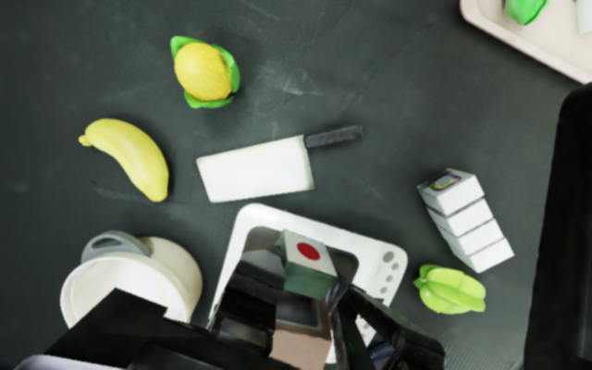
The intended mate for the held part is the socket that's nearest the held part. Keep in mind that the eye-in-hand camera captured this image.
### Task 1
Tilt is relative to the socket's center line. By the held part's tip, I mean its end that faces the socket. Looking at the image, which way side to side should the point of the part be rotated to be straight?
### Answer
Right
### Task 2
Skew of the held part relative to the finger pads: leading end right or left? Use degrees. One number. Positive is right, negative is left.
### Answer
0.1
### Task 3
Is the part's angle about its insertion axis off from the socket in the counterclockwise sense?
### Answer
Yes.
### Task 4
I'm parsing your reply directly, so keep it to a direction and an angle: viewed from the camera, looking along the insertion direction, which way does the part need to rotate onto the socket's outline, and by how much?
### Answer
clockwise 9.4°
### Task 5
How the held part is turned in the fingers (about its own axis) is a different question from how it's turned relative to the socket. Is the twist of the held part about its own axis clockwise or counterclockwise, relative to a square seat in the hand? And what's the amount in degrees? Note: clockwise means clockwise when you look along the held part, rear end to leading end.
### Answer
Counterclockwise, 9.1 degrees
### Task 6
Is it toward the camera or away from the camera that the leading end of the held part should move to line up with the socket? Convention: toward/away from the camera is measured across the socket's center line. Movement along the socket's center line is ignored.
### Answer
Away
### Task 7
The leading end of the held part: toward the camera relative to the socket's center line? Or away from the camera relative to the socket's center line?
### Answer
Toward
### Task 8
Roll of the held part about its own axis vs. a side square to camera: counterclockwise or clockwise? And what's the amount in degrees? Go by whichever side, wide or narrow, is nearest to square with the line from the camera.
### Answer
Counterclockwise, 26.9 degrees
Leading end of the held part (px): (294, 274)
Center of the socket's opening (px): (293, 302)
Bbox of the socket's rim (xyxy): [266, 281, 318, 327]
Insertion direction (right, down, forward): [-0.24, 0.94, 0.23]
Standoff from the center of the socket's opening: 31 mm
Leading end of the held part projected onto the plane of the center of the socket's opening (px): (285, 308)
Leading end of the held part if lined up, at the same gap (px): (302, 269)
